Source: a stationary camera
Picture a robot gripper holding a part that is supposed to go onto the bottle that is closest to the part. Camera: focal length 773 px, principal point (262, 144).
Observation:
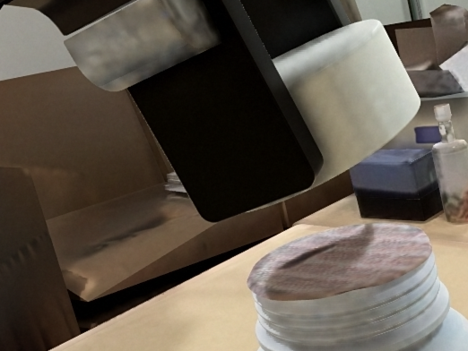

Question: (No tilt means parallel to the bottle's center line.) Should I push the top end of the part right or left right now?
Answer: Right
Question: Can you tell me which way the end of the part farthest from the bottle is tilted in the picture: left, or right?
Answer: Left
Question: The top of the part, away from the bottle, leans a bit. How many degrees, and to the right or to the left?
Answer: 15.1° to the left
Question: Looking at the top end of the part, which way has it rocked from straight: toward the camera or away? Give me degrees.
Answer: Toward the camera, 2.3°
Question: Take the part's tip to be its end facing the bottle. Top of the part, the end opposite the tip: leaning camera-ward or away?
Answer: Camera-ward
